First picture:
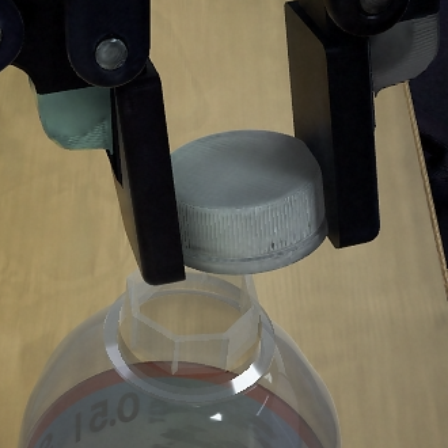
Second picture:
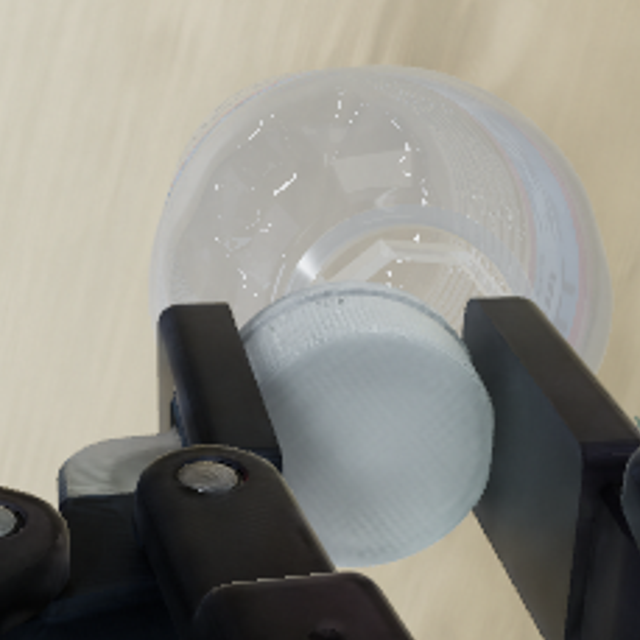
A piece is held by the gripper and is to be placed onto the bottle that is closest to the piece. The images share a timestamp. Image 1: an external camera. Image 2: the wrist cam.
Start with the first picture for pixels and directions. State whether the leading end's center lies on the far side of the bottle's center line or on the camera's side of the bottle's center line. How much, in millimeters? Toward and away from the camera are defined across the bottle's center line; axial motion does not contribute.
8 mm to the far side
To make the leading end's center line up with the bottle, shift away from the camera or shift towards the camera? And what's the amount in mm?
8 mm towards
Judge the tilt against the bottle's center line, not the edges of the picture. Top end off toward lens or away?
away
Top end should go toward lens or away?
toward
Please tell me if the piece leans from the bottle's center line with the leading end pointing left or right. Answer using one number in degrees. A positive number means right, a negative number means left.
10.1
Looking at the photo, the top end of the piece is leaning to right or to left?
left
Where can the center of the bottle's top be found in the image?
(192, 292)
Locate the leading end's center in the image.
(243, 228)
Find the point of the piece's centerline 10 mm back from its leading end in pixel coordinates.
(238, 178)
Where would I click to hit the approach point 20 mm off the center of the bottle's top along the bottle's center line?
(200, 208)
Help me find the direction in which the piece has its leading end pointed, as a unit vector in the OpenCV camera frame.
[0.17, 0.85, 0.49]
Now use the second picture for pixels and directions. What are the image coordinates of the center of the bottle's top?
(419, 345)
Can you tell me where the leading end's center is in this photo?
(340, 403)
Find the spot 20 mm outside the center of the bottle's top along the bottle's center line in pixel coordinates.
(446, 378)
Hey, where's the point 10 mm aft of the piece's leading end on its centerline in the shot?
(358, 444)
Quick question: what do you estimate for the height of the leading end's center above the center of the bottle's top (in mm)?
9
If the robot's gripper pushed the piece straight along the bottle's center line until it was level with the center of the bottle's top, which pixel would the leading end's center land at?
(333, 387)
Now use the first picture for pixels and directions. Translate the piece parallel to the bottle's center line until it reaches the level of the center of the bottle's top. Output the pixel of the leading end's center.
(238, 266)
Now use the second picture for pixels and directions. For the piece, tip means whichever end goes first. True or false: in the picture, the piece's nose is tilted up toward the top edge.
True
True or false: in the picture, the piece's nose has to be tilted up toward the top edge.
False
